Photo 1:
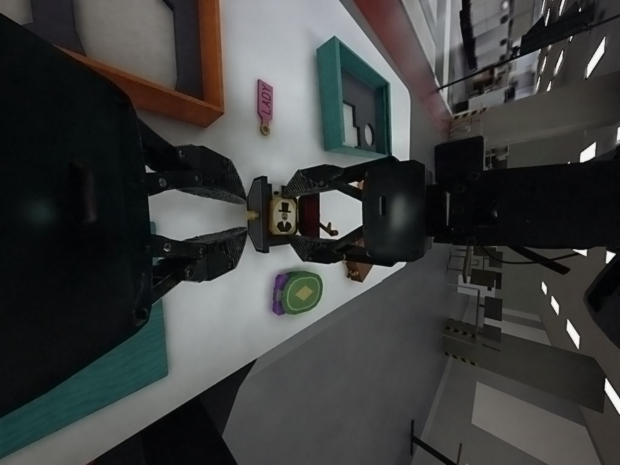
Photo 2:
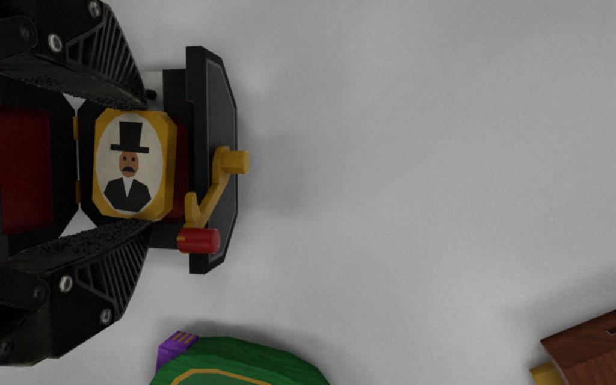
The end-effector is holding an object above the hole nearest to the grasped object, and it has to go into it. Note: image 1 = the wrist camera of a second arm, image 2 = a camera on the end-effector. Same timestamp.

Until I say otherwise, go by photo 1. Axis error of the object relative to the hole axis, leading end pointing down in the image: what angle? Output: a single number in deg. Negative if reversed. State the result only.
1
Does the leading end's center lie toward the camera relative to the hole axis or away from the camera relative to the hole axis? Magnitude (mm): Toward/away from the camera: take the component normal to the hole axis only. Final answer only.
0 mm
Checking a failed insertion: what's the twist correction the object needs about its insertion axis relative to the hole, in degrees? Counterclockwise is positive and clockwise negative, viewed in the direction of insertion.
5°
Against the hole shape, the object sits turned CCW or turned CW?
CW
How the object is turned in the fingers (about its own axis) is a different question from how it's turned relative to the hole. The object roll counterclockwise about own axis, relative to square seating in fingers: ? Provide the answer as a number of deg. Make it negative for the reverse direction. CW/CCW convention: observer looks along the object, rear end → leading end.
-6
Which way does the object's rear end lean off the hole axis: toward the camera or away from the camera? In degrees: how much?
toward, 4 deg
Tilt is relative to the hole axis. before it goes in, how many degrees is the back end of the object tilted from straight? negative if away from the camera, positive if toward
+4°
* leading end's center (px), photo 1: (281, 216)
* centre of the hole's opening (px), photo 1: (277, 218)
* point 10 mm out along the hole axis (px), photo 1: (282, 218)
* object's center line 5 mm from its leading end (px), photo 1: (283, 216)
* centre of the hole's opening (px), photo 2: (148, 169)
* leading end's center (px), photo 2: (139, 164)
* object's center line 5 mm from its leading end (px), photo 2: (131, 164)
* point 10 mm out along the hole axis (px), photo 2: (136, 169)
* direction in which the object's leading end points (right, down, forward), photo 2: [0.28, -0.06, 0.96]
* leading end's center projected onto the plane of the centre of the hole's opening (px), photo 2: (149, 164)
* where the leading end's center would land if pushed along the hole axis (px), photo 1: (277, 216)
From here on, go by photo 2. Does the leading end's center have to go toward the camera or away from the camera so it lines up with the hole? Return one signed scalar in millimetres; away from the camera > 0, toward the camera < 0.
1
